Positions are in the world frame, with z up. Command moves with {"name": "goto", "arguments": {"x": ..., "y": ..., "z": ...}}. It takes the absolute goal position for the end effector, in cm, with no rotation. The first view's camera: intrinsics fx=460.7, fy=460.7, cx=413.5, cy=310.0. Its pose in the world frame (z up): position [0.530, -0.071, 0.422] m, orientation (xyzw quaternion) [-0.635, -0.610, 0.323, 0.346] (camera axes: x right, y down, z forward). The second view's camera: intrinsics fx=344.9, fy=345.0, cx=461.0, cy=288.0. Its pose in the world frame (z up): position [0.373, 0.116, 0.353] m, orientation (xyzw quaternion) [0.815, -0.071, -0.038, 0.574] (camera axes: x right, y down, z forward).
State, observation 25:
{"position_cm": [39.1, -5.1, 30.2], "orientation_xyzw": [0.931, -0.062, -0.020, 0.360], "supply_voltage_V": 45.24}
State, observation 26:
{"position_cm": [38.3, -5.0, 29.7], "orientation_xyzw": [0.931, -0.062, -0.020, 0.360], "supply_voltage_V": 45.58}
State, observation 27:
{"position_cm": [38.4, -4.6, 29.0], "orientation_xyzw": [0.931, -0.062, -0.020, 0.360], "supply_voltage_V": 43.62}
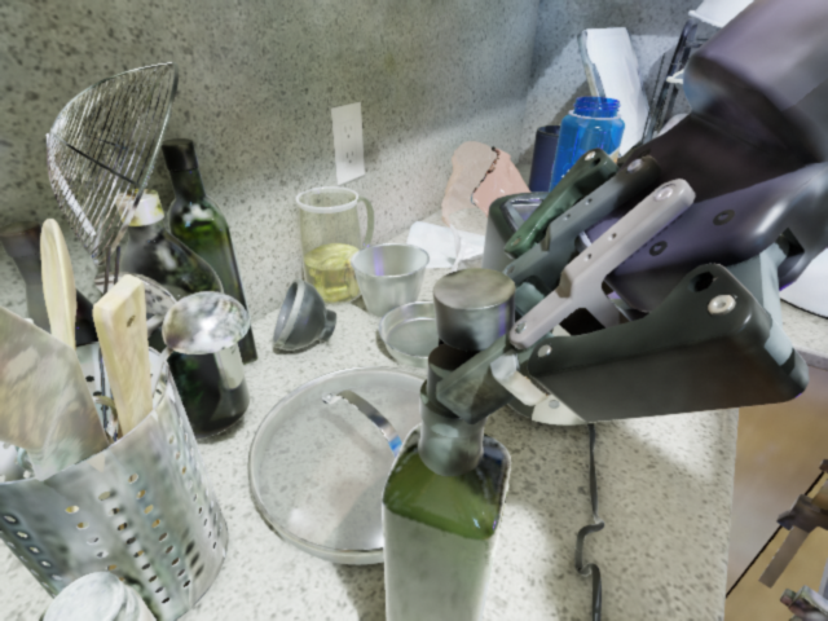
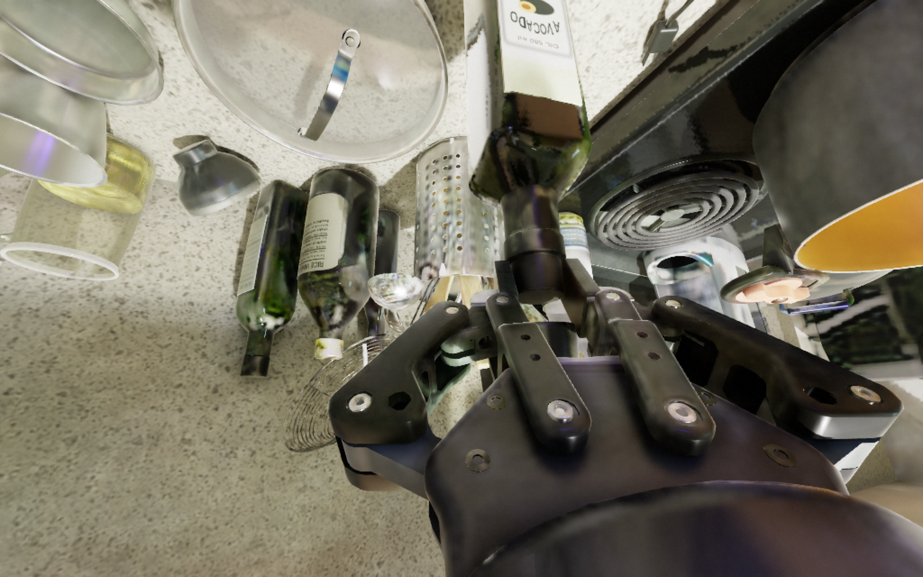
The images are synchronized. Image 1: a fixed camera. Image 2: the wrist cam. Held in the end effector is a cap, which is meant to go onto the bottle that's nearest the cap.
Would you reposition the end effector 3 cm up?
{"name": "goto", "arguments": {"x": 38.4, "y": -4.6, "z": 32.0}}

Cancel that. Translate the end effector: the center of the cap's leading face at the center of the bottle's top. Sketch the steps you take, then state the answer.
Now at [38.4, -4.6, 29.0]
Move by [0.0, -0.6, -1.5]
x: 38.4 + 0.0 = 38.4
y: -4.6 - 0.6 = -5.2
z: 29.0 - 1.5 = 27.5
Answer: {"name": "goto", "arguments": {"x": 38.4, "y": -5.2, "z": 27.5}}
